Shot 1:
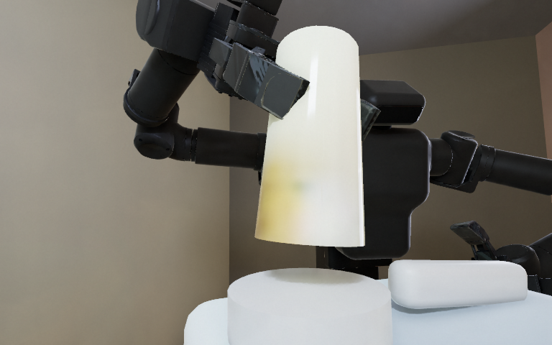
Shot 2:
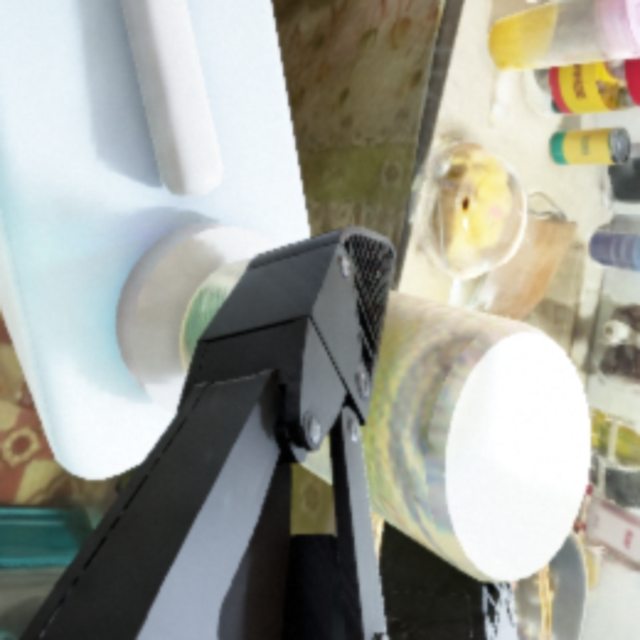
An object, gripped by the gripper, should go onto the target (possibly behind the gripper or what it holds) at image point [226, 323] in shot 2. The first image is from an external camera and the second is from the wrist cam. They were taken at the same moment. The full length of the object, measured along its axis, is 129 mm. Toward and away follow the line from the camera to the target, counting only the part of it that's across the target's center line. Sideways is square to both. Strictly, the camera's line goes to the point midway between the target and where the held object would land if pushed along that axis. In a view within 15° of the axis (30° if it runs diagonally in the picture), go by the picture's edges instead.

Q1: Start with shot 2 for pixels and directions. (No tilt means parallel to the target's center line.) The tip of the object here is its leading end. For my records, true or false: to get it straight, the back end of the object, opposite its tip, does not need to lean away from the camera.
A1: False

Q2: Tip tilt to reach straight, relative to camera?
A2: 4.7° toward the camera.

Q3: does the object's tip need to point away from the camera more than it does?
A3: no

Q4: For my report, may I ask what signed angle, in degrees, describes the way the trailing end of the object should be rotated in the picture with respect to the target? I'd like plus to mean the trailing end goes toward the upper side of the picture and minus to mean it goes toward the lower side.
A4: -2.4°

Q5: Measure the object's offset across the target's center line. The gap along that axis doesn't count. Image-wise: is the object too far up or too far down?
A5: Too far up

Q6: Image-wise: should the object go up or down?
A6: Down

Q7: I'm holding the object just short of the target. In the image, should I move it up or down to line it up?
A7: down

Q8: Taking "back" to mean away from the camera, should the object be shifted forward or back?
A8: back
